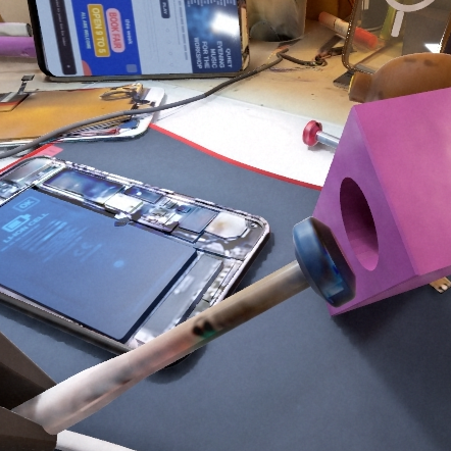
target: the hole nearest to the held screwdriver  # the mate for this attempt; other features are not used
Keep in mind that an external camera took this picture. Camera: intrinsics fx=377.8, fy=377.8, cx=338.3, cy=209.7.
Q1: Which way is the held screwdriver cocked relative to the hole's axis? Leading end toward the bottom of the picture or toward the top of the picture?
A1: up

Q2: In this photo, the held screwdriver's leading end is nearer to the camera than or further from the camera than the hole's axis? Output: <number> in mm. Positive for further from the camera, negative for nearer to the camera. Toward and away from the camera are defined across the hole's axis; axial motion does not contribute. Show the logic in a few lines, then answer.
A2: Leading end at (342, 251), hole at (357, 224)
Gap along the axis ≈ 7.4 mm
Pushed straight in, it lands at (375, 241)
Its miss has a component of 12.3 px nearer to the camera
Scale that way ≈ 1.46 px/mm
Offset = 12.3 / 1.46 = 8.4 mm
Answer: -8.4

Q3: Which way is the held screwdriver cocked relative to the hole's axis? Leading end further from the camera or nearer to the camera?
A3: nearer
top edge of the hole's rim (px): (344, 178)
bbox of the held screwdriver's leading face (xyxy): [322, 214, 362, 288]
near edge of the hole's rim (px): (373, 218)
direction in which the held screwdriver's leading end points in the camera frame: [0.88, -0.48, -0.01]
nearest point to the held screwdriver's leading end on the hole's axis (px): (327, 232)
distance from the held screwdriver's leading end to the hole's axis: 9.7 mm
